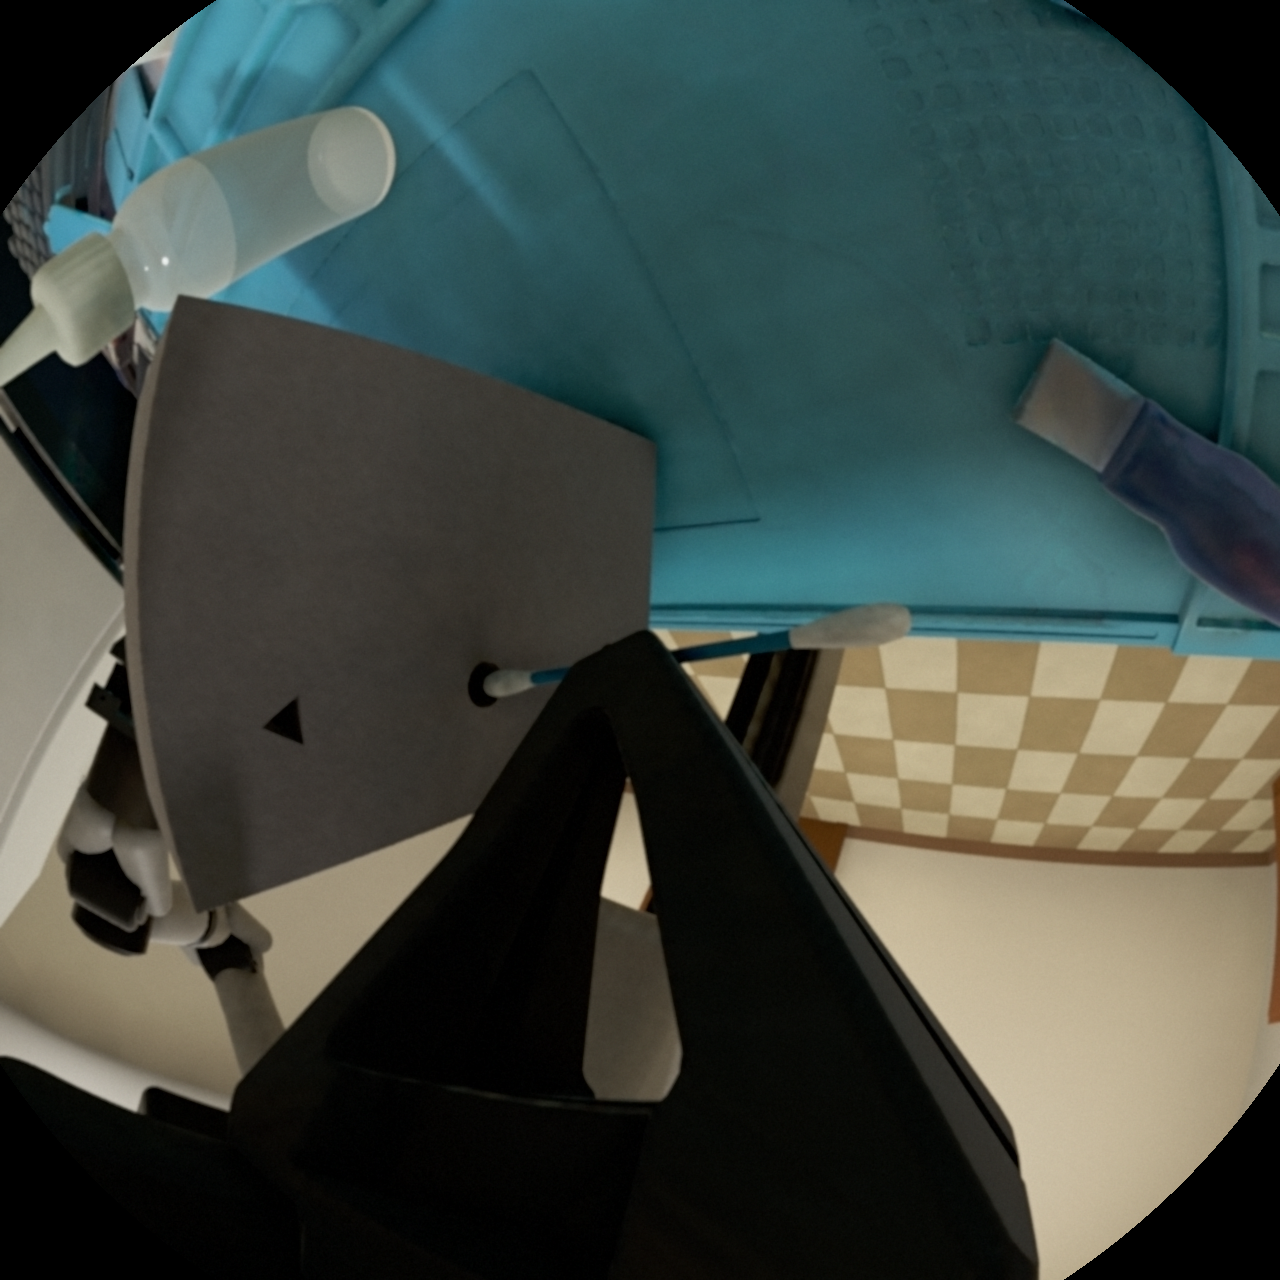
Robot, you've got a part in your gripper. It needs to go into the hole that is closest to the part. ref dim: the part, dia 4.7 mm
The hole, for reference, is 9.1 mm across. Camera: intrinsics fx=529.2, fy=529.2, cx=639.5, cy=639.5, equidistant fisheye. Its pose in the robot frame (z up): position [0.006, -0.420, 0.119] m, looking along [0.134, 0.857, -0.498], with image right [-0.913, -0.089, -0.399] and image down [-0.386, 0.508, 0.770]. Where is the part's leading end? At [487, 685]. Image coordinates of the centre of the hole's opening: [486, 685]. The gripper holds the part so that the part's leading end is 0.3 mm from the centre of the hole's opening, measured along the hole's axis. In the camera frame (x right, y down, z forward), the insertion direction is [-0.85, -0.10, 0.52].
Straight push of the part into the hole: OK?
Not yet. Tilt the part's tail end 12° down in the image and 10° away from the camera, pivoting on its leading end. Then push it straight in.

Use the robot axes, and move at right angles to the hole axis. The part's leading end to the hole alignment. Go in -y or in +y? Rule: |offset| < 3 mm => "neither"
neither

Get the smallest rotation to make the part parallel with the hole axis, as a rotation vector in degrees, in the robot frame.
[-3, 6, -14]

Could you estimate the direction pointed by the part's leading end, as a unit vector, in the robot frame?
[0.73, 0.67, 0.12]

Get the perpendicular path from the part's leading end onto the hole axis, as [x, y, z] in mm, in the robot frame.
[0.1, -0.2, 0.1]
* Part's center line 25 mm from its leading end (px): [577, 672]
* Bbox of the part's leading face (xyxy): [479, 675, 496, 695]
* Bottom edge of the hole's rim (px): [480, 708]
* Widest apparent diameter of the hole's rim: 47 px
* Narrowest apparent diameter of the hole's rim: 34 px
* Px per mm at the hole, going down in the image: 5.2
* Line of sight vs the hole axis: 43°
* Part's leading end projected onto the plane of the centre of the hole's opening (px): [486, 685]
